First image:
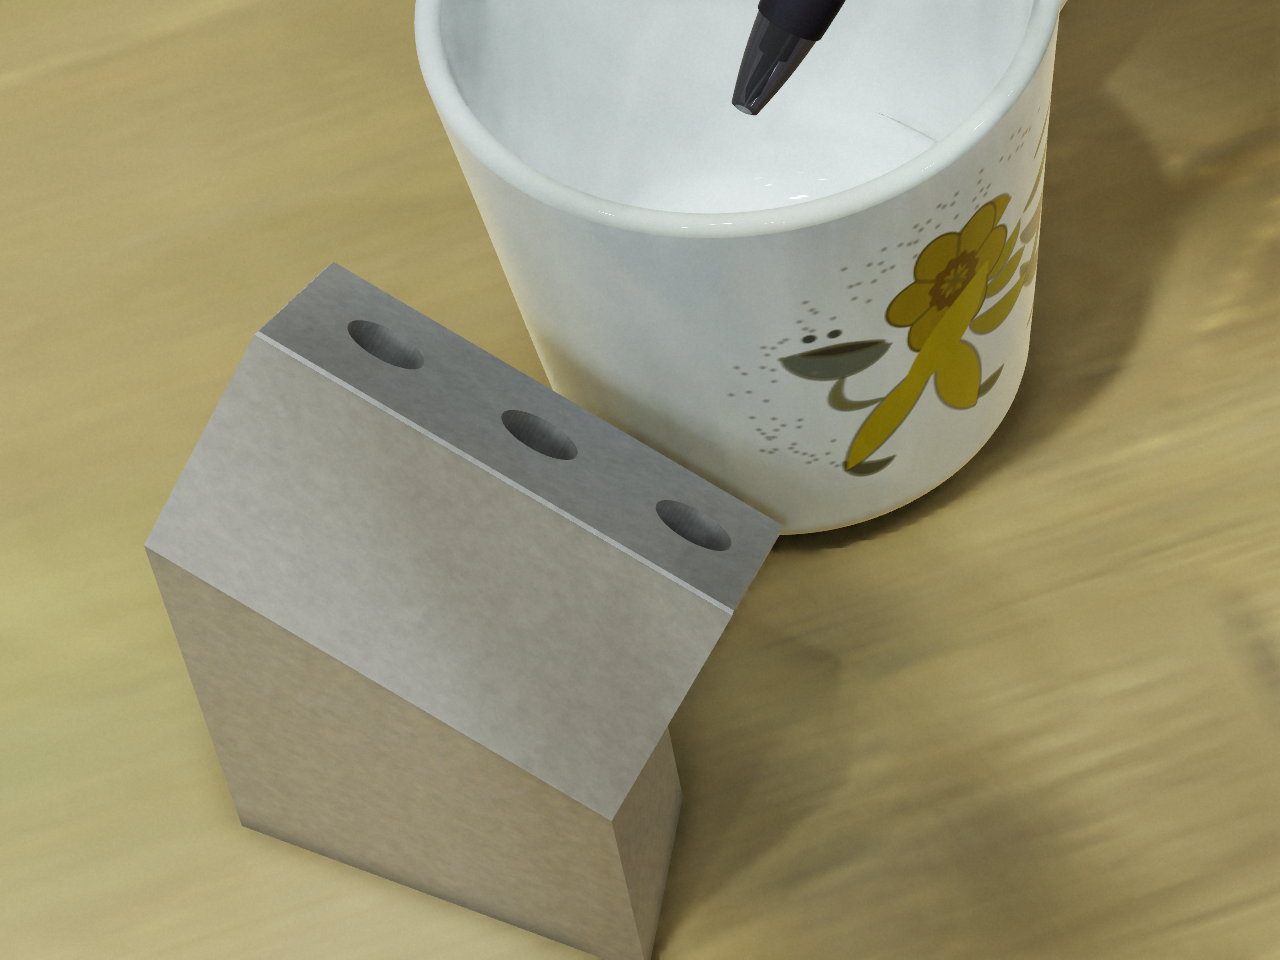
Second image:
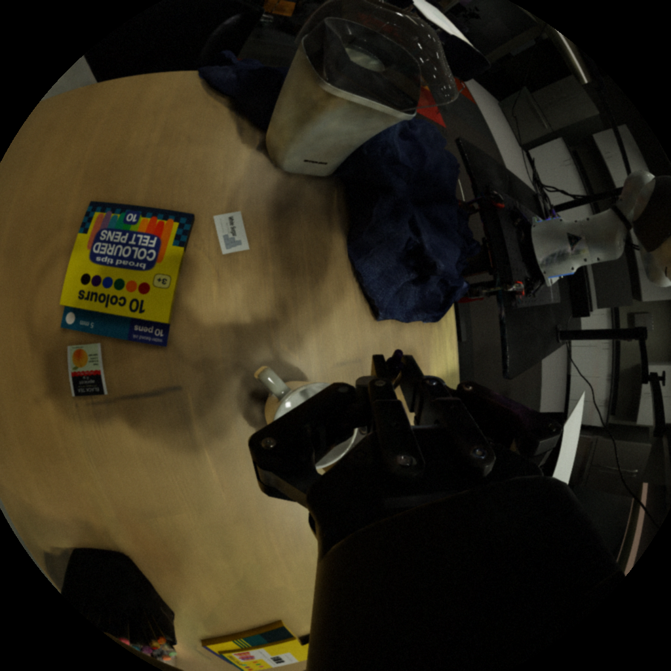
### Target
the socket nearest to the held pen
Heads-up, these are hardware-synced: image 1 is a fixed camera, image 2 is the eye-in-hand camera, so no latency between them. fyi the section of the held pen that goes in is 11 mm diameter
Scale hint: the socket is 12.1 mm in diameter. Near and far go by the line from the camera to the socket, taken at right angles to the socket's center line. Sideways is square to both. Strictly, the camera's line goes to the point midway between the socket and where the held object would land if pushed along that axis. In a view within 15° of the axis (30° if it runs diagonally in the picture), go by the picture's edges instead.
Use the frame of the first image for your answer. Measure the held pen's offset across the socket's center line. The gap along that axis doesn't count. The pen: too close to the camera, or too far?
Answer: Too far
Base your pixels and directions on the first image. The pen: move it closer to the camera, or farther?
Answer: Closer
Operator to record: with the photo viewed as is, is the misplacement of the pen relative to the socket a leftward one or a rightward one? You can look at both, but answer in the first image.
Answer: Rightward
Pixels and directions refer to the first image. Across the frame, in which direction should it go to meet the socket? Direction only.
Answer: left
